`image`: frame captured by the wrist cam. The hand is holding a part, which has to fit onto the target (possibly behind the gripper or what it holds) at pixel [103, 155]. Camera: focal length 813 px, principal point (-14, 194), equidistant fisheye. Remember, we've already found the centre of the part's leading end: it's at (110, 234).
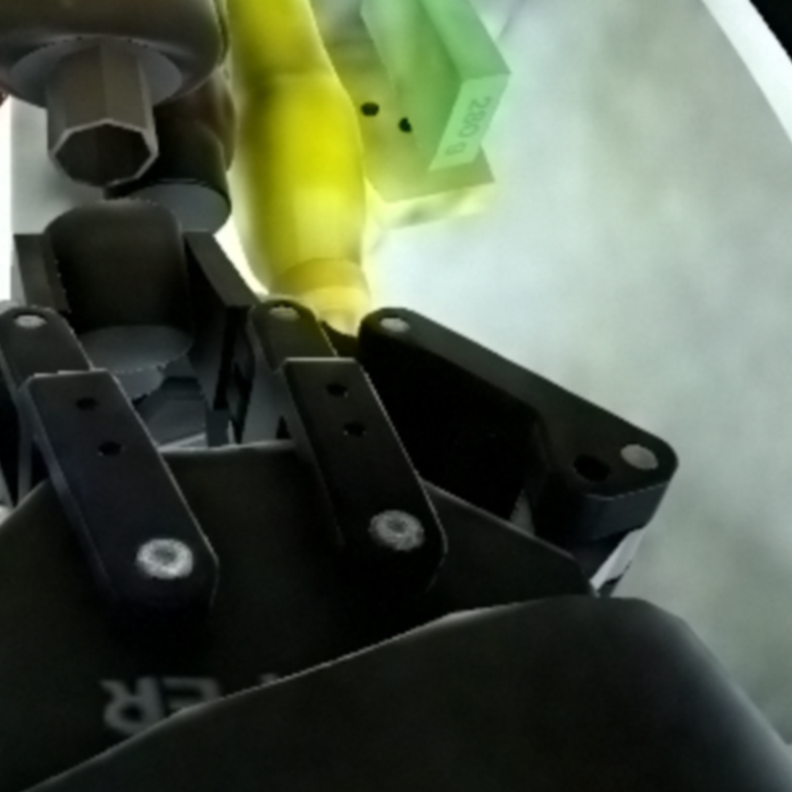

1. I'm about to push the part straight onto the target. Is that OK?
Not yet. Swing the part's tail end 4° toward the camera, pivoting on its leading end. Then push it straight on.

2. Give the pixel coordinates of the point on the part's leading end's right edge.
(181, 227)

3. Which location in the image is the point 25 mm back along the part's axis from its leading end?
(121, 345)

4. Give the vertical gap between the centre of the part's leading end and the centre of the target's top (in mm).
21.4 mm

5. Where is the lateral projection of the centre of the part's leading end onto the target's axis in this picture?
(109, 234)

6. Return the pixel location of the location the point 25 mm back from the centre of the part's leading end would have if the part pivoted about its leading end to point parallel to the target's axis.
(118, 341)

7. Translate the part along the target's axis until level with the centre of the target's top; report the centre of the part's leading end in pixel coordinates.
(103, 155)
